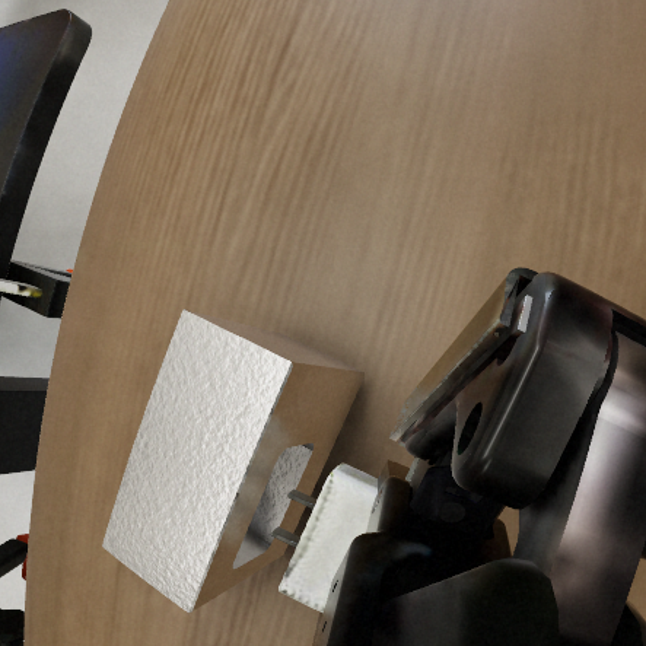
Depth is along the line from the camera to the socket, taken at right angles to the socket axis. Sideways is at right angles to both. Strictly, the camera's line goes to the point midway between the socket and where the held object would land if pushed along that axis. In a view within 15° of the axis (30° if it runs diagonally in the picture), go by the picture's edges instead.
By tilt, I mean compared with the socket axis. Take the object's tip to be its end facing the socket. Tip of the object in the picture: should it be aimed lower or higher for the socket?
higher
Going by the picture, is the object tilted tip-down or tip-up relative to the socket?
tip-down
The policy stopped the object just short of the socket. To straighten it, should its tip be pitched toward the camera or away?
Its tip should be pitched away from the camera.
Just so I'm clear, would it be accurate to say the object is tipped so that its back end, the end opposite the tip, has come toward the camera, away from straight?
No
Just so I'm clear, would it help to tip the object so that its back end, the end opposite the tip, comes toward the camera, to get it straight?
Yes
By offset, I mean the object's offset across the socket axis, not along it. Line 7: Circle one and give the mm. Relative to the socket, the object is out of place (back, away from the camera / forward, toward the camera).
Forward, toward the camera, 9.9 mm
